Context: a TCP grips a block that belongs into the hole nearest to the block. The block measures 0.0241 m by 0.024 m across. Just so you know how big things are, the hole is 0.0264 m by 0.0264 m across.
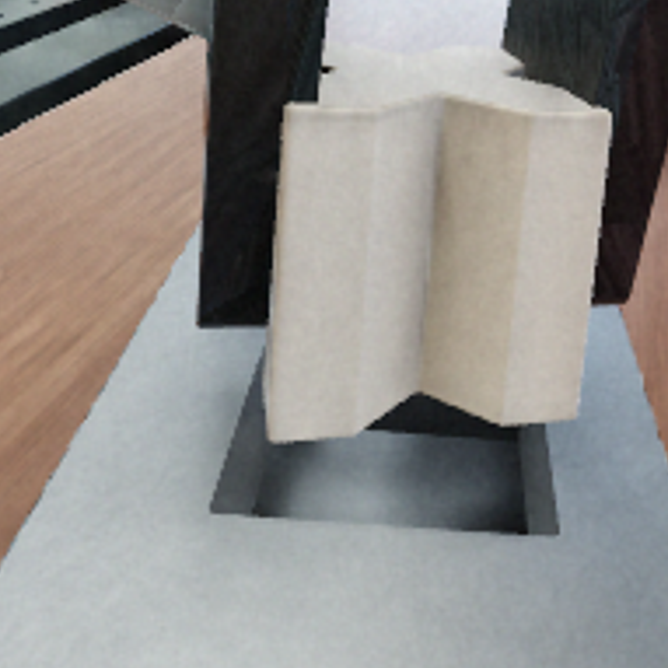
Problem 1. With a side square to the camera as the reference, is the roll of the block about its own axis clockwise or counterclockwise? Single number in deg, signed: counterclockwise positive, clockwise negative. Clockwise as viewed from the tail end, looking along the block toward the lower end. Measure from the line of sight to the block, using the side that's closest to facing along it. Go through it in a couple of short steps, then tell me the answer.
Across its lower end, its midline runs from [260, 353] to [528, 341]
Square to the camera, that would run from [263, 335] to [535, 359]
So it's rolled about 14° counterclockwise
Answer: 14

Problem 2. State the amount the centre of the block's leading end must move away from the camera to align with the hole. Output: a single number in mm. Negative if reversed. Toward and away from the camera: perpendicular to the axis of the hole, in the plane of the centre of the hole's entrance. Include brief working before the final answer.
Lower end at [399, 347], hole at [395, 402]
Gap along the axis ≈ 5.4 mm
Pushed straight in, it lands at [396, 399]
Its miss has a component of 3.4 px farther from the camera
Scale that way ≈ 7.89 px/mm
Offset = 3.4 / 7.89 = 0.4 mm
Answer: -0.4

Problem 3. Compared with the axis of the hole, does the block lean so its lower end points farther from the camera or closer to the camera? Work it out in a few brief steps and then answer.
If it were straight, the block would be seen about 53° from end-on
It's seen about 60° from end-on
Its tail end leans 60 - 53 = 7° farther from the camera, so its lower end points closer to the camera
Answer: closer

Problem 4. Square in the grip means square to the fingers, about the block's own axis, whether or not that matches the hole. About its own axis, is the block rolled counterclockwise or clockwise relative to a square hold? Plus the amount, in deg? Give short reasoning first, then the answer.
Across its lower end, its midline runs from [260, 353] to [528, 341]
Square in the fingers, that would run from [260, 354] to [527, 340]
So it's rolled about 1° clockwise
Answer: clockwise, 1°

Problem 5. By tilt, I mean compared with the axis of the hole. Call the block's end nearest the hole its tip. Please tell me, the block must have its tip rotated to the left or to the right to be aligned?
To the right.

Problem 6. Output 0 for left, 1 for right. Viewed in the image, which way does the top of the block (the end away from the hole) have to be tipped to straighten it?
0

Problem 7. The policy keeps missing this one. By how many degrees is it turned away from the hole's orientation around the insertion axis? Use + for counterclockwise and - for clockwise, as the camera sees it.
15°

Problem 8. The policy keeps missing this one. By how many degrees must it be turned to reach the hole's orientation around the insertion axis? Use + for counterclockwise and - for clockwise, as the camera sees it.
-15°

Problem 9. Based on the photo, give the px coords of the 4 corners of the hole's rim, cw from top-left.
[277, 304], [531, 322], [561, 541], [206, 512]

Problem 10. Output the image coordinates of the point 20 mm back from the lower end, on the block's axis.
[417, 127]

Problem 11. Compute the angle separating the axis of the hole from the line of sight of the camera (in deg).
50°

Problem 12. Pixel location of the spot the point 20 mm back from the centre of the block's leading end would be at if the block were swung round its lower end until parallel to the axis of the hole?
[409, 136]

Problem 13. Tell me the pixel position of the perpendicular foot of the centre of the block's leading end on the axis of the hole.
[397, 350]
